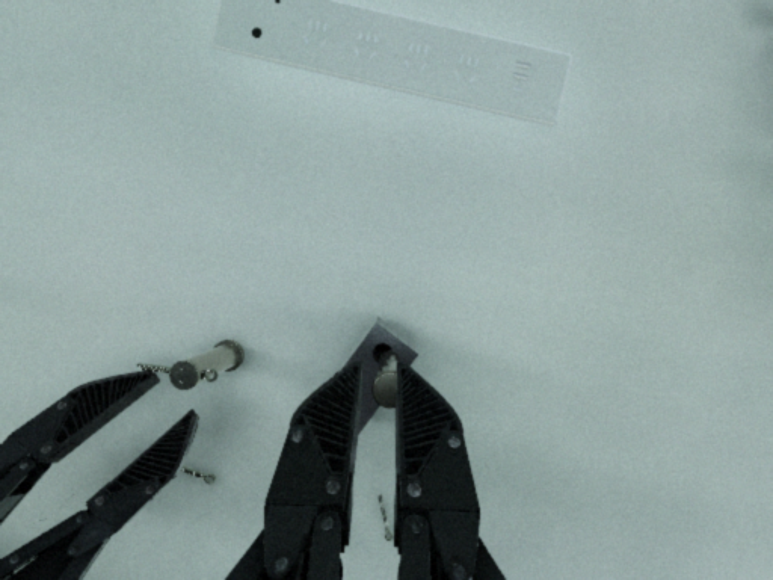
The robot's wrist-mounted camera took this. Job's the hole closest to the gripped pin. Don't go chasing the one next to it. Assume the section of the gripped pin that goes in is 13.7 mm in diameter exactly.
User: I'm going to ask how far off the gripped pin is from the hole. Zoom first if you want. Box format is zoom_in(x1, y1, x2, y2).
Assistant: zoom_in(330, 260, 490, 420)
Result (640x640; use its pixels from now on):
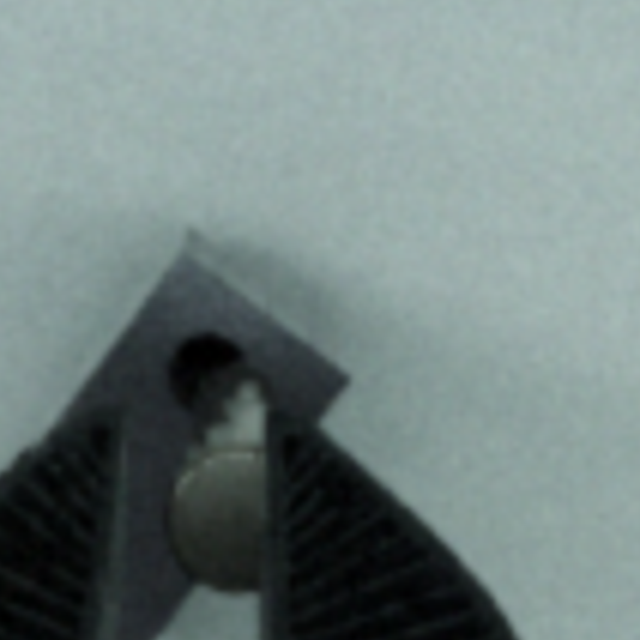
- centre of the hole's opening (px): (208, 374)
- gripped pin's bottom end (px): (236, 404)
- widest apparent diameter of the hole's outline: 83 px
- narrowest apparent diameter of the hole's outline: 82 px
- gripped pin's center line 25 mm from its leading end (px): (237, 442)
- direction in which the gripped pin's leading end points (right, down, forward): [0.00, -0.01, 1.00]
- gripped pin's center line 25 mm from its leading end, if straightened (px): (237, 443)
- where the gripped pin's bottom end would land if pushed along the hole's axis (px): (236, 386)
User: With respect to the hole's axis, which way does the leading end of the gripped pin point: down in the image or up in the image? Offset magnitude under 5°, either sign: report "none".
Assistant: none
